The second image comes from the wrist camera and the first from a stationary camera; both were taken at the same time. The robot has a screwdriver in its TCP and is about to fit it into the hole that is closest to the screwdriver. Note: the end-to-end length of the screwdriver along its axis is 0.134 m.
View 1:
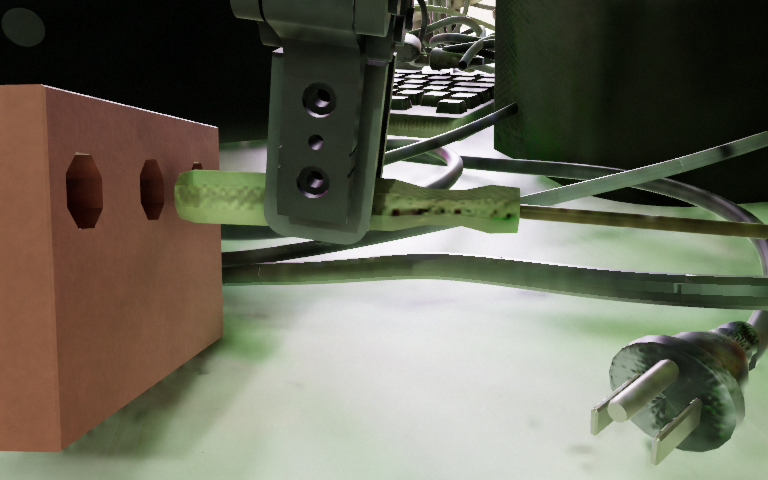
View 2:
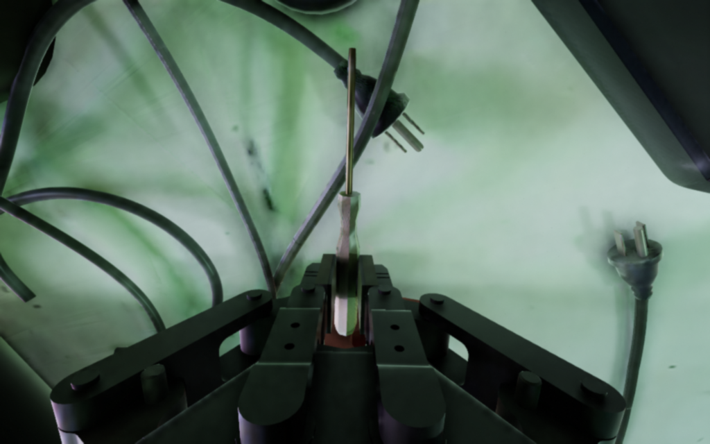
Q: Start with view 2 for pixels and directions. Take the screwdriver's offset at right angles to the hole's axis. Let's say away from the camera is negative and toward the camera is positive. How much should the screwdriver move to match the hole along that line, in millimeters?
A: +4 mm
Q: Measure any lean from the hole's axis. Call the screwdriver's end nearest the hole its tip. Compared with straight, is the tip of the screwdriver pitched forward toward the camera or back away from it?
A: The tip is pitched forward toward the camera.
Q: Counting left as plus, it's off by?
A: 9 mm
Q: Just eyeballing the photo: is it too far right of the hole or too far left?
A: It's too far left.
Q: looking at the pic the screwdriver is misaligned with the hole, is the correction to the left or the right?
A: to the right
